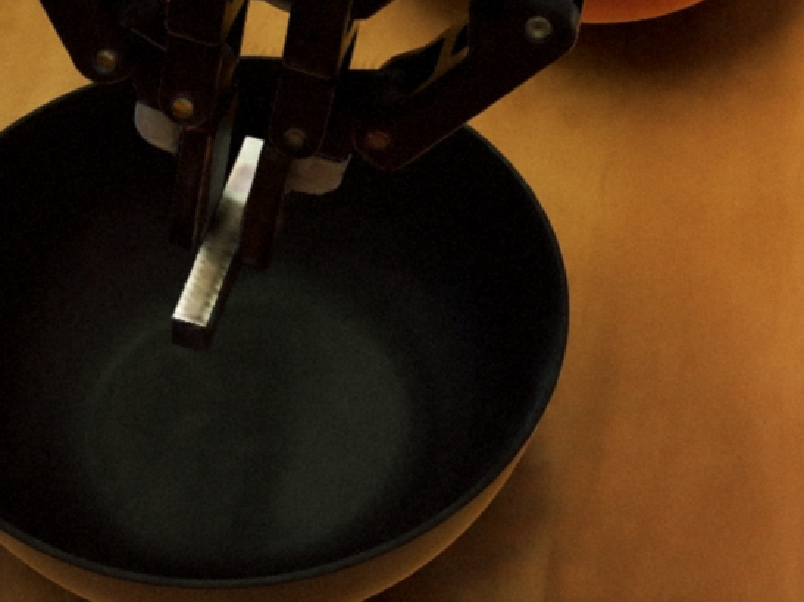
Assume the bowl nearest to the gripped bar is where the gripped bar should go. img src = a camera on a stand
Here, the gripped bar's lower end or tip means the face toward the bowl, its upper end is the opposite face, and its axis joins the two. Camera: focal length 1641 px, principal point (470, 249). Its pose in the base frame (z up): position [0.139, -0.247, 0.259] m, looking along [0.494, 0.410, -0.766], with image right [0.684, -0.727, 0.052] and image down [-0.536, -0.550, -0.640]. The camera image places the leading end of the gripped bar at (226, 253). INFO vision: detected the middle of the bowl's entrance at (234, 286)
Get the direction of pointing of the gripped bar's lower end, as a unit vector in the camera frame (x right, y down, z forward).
[-0.16, 0.53, 0.84]

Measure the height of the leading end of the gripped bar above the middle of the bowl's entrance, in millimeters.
12.9 mm

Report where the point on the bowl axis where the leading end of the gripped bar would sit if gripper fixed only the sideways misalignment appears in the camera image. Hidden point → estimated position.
(231, 254)

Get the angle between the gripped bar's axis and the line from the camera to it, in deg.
31.7 degrees

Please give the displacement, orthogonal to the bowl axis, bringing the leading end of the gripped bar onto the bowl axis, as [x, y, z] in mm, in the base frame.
[0.6, -1.2, 0.0]

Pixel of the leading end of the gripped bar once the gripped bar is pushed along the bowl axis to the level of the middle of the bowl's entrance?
(229, 285)

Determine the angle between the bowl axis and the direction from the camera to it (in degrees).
38.7 degrees

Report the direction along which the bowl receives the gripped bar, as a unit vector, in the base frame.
[0.00, 0.00, -1.00]

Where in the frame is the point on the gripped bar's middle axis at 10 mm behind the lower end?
(227, 231)

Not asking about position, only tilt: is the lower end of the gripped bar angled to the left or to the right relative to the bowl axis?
left

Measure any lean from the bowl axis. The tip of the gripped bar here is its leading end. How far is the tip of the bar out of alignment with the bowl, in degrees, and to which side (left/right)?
4.8 degrees, left

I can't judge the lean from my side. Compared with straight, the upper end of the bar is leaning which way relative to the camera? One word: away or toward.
toward

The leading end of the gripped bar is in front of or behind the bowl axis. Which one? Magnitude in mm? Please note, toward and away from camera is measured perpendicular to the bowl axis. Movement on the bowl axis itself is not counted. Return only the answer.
behind, 0.6 mm

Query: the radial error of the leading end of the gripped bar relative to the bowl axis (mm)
1.3 mm
